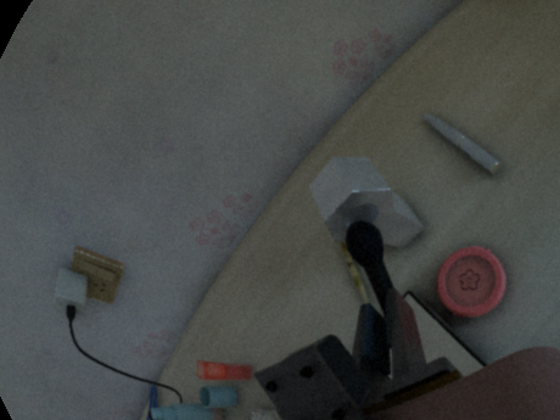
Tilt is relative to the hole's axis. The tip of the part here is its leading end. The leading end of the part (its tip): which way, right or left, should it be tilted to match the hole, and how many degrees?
Left, 5°

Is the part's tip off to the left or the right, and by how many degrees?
The right, 5°

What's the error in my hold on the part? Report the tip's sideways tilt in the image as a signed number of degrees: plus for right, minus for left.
5°

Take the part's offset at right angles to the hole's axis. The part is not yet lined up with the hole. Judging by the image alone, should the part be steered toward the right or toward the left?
Toward the right

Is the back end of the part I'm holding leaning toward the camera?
No.

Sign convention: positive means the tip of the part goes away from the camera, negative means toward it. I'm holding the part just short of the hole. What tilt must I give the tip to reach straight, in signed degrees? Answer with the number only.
2

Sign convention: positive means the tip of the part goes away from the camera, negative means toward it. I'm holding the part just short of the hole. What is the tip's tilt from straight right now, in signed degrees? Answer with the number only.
-2
